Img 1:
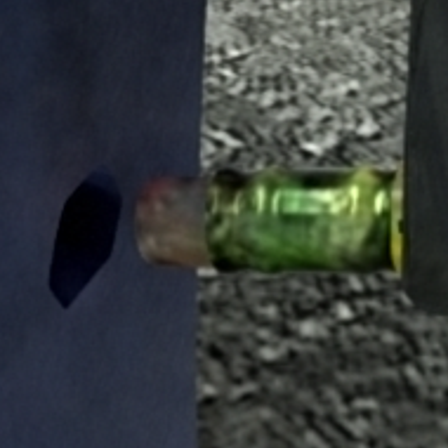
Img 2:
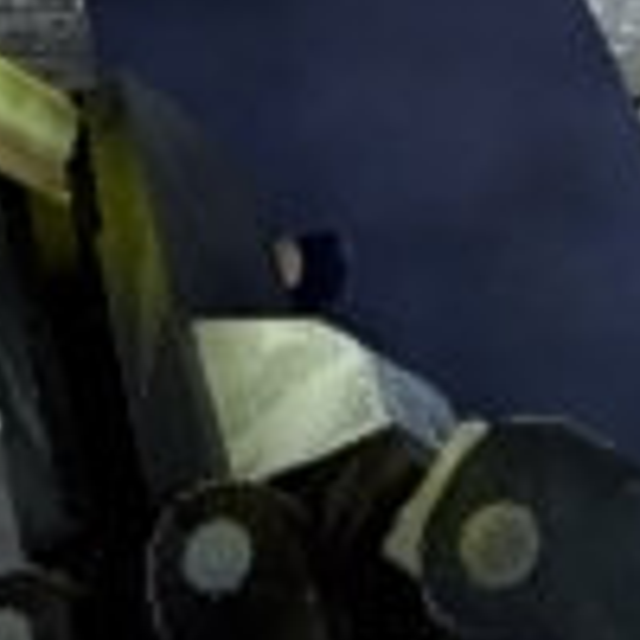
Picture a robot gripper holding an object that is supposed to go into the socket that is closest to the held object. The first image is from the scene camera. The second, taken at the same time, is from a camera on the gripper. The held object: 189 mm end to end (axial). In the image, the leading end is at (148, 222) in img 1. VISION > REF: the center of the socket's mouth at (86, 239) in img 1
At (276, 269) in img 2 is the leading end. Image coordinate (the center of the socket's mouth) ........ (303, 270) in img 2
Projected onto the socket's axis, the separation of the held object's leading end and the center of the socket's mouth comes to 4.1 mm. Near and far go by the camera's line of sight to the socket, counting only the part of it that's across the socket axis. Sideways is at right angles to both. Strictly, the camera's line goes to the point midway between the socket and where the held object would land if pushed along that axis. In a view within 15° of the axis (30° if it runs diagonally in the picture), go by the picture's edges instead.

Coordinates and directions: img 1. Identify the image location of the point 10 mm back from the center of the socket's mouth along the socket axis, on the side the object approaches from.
(212, 279)
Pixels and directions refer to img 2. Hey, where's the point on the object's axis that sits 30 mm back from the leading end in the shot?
(112, 178)
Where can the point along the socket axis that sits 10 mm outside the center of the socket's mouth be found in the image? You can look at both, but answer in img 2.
(267, 218)
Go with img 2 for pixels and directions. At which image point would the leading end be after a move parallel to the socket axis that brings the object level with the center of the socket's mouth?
(290, 289)
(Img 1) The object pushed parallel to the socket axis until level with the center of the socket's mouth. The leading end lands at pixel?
(97, 206)
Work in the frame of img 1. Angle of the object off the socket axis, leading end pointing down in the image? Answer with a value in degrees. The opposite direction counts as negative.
16
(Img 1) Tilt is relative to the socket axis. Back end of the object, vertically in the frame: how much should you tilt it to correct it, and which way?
16°, down
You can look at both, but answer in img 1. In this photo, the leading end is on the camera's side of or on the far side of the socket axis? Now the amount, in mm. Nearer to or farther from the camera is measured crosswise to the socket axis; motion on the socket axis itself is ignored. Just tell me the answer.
Far side, 0.1 mm
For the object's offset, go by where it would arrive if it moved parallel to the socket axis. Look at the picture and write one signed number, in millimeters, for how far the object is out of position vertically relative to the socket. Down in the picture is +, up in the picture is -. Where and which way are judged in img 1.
-2.4 mm
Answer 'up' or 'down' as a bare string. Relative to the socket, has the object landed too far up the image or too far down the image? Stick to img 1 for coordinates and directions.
up
